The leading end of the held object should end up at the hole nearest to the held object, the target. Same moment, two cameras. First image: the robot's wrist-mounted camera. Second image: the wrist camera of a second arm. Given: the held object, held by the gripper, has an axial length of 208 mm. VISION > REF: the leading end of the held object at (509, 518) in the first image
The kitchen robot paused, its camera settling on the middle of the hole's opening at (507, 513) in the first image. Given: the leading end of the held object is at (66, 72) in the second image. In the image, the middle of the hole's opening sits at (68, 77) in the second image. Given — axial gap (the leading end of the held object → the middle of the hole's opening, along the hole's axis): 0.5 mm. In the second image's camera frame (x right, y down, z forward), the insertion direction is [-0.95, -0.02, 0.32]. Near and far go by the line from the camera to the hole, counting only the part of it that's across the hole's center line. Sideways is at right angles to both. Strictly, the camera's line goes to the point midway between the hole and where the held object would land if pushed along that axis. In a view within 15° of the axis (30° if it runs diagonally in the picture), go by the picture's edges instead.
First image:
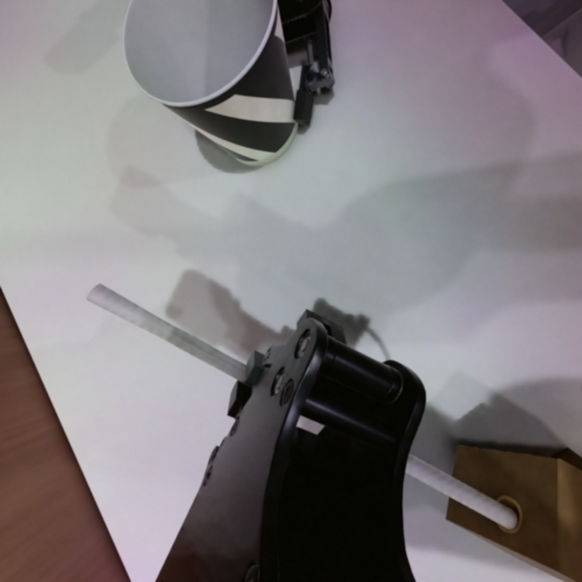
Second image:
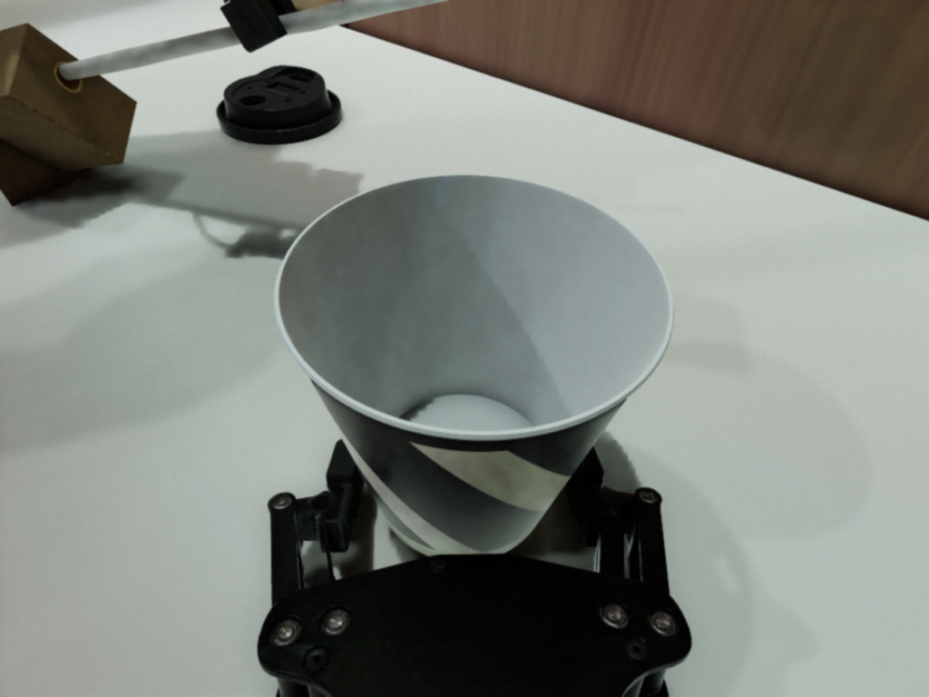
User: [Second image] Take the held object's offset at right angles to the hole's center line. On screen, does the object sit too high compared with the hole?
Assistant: Yes

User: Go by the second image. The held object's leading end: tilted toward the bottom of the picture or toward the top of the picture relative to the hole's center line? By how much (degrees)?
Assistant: 0°

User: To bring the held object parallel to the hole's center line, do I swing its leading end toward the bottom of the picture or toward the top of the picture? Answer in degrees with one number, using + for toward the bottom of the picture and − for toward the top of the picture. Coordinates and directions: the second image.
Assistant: 0

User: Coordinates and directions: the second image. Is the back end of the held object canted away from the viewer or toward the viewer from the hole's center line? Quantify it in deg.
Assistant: 0°
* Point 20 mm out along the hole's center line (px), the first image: (468, 492)
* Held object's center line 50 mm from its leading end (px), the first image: (410, 465)
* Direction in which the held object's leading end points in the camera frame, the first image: [0.88, 0.48, 0.01]
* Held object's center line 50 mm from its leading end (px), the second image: (140, 55)
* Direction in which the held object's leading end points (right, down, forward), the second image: [-0.95, -0.02, 0.31]
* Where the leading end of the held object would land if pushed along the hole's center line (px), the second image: (66, 72)
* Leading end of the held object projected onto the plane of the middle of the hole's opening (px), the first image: (510, 519)
